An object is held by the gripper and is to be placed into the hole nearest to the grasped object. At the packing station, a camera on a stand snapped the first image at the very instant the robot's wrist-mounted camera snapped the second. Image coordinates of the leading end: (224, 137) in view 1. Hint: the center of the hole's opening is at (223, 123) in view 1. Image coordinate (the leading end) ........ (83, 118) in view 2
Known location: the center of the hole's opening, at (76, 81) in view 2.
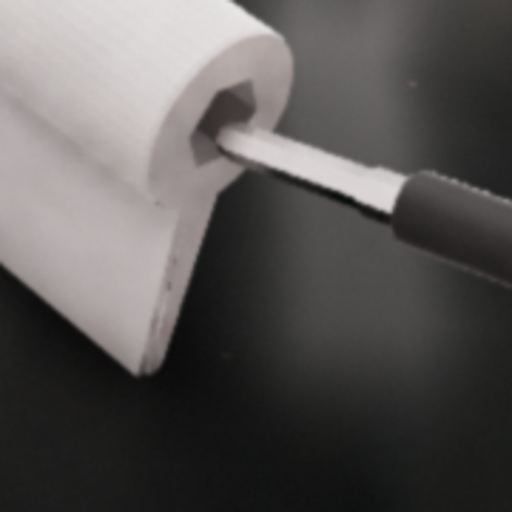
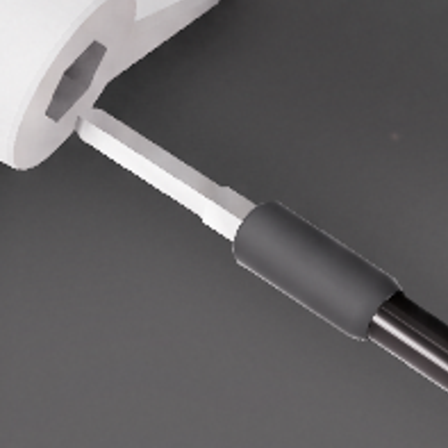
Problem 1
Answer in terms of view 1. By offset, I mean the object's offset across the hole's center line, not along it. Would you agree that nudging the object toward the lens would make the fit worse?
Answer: Yes
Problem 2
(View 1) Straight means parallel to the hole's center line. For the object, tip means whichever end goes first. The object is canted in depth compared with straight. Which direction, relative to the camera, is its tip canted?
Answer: Away from the camera
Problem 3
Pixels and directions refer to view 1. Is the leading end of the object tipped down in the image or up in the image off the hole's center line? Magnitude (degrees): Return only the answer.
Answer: 13° down
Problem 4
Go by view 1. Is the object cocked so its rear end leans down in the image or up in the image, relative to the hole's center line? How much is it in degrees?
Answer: 13° up
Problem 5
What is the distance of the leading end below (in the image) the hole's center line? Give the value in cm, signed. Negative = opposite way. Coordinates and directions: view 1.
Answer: +0.11
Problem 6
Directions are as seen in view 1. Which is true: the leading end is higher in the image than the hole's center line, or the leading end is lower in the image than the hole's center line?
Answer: Lower
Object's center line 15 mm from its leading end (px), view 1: (356, 187)
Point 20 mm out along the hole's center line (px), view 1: (377, 235)
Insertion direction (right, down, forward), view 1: [-0.77, -0.55, 0.31]
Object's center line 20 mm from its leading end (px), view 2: (249, 230)
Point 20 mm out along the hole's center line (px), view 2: (258, 195)
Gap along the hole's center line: 0.23 cm
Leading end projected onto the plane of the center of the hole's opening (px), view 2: (62, 105)
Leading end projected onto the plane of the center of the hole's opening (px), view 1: (207, 124)
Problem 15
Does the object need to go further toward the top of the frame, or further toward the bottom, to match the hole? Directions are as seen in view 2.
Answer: Further toward the top
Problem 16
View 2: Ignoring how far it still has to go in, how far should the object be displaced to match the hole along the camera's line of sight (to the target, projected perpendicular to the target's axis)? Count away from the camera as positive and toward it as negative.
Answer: -0.6 mm
